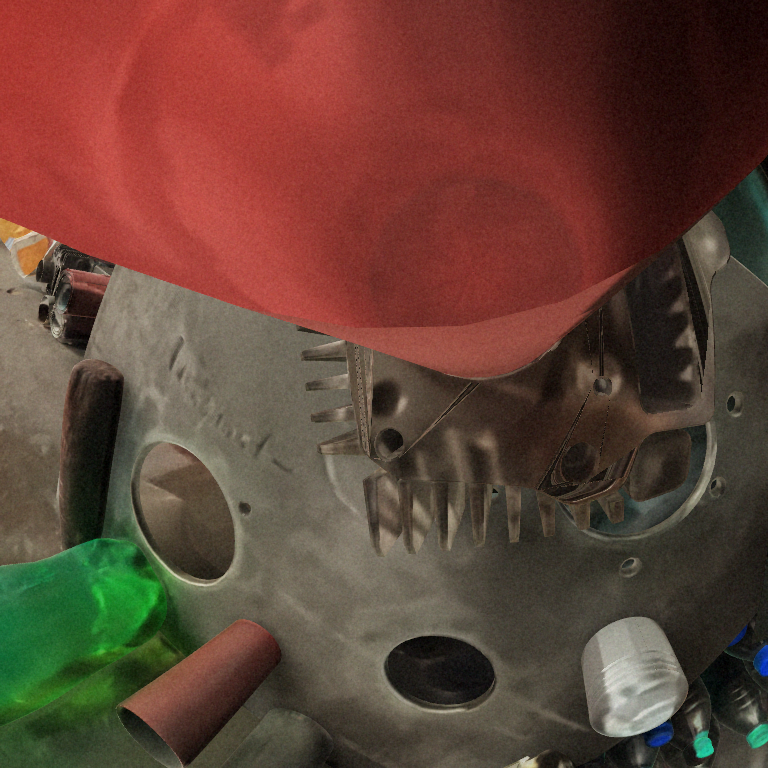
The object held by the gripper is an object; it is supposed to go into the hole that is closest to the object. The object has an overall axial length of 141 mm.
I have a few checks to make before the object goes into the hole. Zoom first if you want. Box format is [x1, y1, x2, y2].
[260, 0, 690, 430]
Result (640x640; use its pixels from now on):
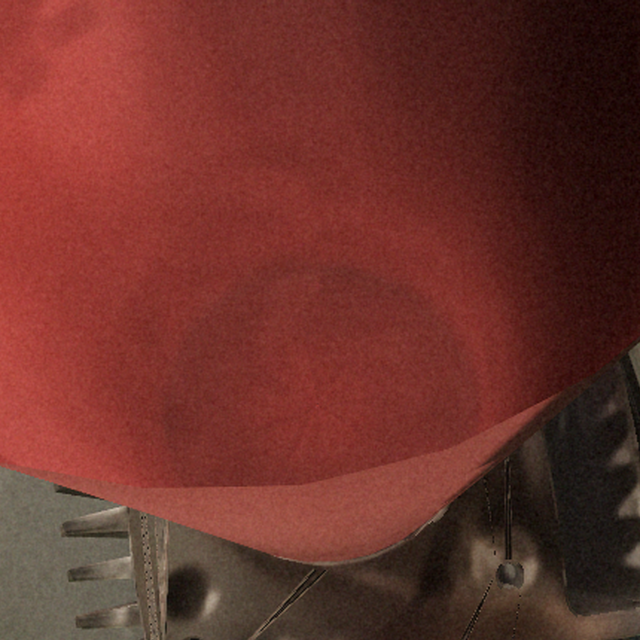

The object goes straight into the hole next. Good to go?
Not yet. Swing the object's upper end 4 degrees toward the bottom of the picture, pivoting on its lower end. Then push it straight in.

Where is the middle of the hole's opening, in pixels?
(322, 414)

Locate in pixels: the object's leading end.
(317, 404)

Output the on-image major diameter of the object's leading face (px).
307 px

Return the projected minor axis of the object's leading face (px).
292 px

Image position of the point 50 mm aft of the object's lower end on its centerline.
(265, 195)

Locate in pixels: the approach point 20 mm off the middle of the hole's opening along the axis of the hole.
(310, 379)

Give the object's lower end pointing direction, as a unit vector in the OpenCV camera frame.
[0.28, 0.03, 0.96]

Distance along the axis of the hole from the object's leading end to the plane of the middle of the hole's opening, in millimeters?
Can't tell exactly from nearly end-on: roughly 0 to 10 mm. A side view would help.

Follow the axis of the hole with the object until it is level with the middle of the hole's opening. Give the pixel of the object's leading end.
(321, 415)
